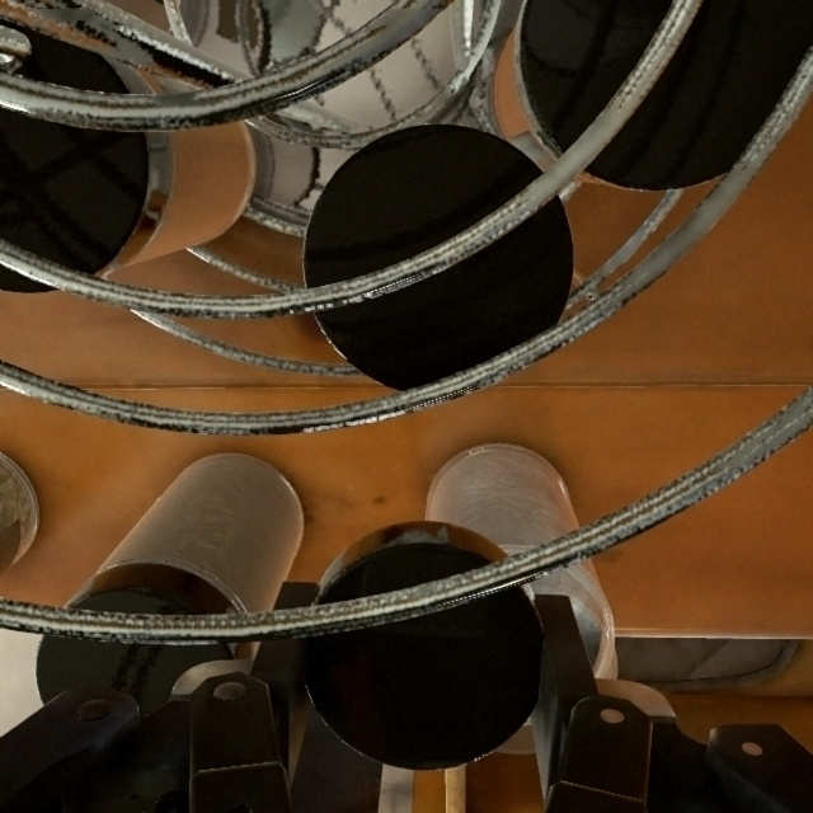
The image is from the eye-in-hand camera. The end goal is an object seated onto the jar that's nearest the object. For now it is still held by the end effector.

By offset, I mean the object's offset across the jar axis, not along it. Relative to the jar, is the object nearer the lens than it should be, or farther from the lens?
Nearer

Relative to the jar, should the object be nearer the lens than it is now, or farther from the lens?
Farther

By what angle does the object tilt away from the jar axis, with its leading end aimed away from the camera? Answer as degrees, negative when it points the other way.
5

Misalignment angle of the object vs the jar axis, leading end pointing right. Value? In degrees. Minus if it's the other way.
-1

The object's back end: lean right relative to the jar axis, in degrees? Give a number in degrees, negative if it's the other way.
1

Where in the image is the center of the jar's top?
(520, 671)

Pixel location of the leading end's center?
(424, 630)

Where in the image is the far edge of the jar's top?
(523, 754)

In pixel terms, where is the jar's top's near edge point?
(516, 583)

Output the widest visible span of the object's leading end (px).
230 px

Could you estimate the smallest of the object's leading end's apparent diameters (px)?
213 px

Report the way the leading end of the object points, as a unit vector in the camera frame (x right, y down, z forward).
[0.04, -0.19, 0.98]

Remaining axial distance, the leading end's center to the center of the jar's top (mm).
9.8 mm

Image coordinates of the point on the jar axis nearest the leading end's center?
(523, 699)

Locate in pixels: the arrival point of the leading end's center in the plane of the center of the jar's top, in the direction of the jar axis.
(425, 605)
